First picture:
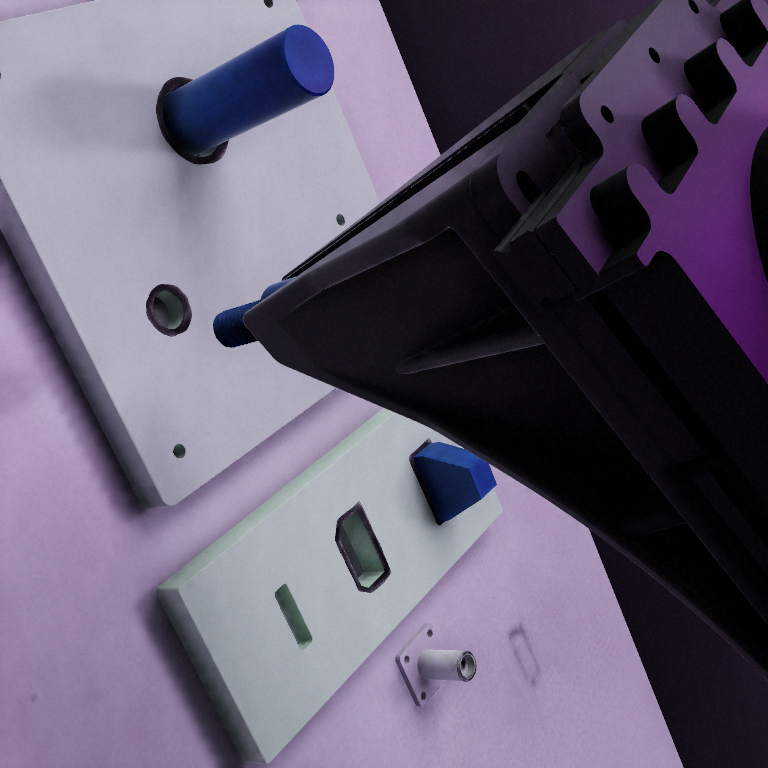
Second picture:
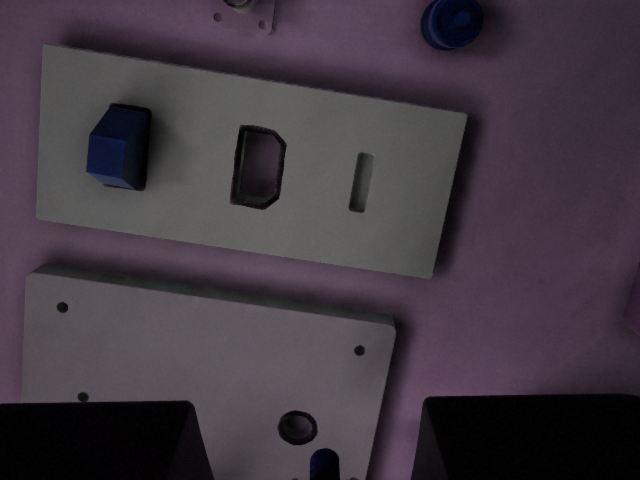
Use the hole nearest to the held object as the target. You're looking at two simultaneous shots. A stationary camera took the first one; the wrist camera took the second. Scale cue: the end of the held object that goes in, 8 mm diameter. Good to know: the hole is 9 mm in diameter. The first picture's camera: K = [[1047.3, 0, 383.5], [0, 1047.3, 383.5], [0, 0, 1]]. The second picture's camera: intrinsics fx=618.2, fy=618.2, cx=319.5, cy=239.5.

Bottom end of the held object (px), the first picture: (227, 329)
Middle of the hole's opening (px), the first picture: (169, 309)
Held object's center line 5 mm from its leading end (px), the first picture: (243, 325)
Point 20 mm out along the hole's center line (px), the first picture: (223, 292)
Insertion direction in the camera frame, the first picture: [-0.73, 0.15, 0.66]
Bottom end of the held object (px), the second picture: (324, 459)
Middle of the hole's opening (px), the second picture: (297, 428)
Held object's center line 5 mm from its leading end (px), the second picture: (324, 471)
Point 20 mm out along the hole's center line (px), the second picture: (295, 467)
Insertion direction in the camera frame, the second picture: [-0.01, -0.27, 0.96]
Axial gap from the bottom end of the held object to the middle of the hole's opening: 24.5 mm
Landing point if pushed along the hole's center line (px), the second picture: (323, 412)
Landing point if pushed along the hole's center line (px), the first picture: (160, 348)
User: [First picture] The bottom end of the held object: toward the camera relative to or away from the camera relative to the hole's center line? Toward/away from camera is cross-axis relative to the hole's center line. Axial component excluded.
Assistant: Toward
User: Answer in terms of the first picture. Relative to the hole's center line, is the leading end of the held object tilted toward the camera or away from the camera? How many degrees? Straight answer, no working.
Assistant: Toward, 0.8 deg
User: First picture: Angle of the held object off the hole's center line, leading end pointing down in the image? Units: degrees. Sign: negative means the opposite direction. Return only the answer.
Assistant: 0.1
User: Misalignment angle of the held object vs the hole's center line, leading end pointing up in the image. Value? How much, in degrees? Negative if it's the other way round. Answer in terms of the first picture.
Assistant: -0.1
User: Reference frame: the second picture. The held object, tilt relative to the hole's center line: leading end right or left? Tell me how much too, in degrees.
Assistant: Right, 0.8 deg
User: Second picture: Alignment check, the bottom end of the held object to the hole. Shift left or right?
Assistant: Left
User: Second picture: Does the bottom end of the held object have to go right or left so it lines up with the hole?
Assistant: Left
